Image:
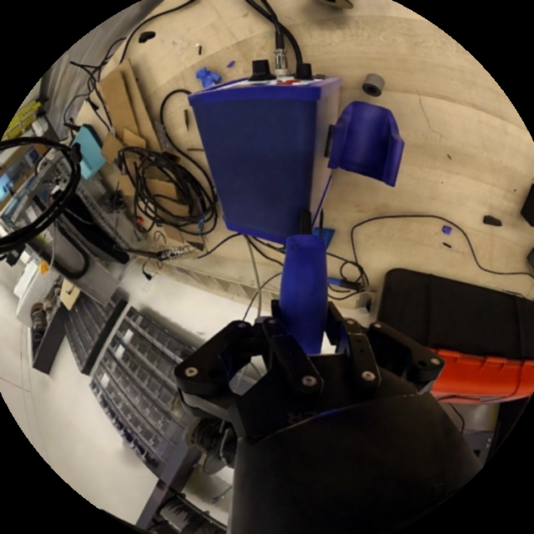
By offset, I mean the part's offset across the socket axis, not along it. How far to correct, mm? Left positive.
-7.6 mm
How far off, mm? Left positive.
7.6 mm
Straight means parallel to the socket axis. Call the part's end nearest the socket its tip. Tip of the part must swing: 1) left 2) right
2
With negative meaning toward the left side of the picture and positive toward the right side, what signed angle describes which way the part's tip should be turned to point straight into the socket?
+24°
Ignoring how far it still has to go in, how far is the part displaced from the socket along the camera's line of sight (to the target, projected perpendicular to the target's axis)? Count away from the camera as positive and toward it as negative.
+5.6 mm
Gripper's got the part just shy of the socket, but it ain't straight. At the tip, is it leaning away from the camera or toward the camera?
Away
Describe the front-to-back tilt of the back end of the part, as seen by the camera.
Leaning toward the camera
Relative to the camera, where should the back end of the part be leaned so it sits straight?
Away from the camera
